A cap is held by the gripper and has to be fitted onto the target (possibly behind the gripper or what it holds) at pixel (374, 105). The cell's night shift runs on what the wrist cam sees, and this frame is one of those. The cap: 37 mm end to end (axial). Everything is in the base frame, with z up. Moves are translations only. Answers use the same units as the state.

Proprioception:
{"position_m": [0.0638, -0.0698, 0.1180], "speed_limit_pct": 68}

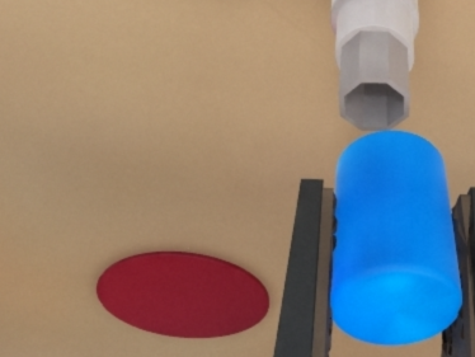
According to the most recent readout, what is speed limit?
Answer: 68%
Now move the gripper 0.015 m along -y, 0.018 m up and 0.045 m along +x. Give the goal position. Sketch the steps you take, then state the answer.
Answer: Now at [0.0638, -0.0698, 0.1180]
Move by [0.0450, -0.0150, 0.0180]
x: 0.0638 + 0.0450 = 0.1088
y: -0.0698 - 0.0150 = -0.0848
z: 0.1180 + 0.0180 = 0.1360
=> [0.1088, -0.0848, 0.1360]
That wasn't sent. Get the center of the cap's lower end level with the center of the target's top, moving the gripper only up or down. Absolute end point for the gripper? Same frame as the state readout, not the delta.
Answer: [0.0638, -0.0698, 0.0924]
